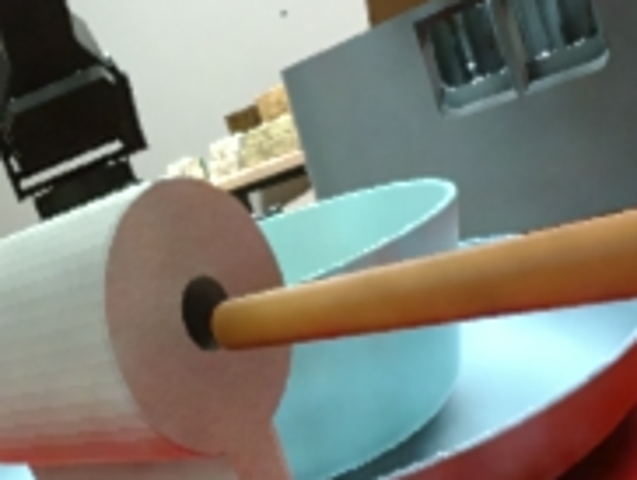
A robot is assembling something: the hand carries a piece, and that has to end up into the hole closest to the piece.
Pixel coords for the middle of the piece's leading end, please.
(223, 327)
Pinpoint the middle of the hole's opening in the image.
(208, 313)
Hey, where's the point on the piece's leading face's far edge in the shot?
(239, 324)
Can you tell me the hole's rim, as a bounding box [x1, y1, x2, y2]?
[181, 274, 233, 352]
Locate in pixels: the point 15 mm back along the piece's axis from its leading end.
(360, 303)
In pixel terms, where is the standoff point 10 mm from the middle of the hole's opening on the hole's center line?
(290, 296)
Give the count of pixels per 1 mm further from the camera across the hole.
6.3
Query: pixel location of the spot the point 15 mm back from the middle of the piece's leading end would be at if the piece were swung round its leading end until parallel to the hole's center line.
(360, 301)
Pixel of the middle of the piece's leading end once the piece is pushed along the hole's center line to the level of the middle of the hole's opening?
(205, 331)
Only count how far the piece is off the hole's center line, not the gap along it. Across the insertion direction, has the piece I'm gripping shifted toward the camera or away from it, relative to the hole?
It has shifted toward the camera.
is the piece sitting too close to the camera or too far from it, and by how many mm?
too close to the camera, 1.0 mm
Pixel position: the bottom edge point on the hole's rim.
(215, 352)
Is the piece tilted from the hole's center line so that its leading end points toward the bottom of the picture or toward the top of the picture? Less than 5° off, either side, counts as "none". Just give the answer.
none
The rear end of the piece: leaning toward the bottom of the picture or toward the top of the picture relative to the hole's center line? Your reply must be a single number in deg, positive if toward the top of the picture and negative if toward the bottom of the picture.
-1
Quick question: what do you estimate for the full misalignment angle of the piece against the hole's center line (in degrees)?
1
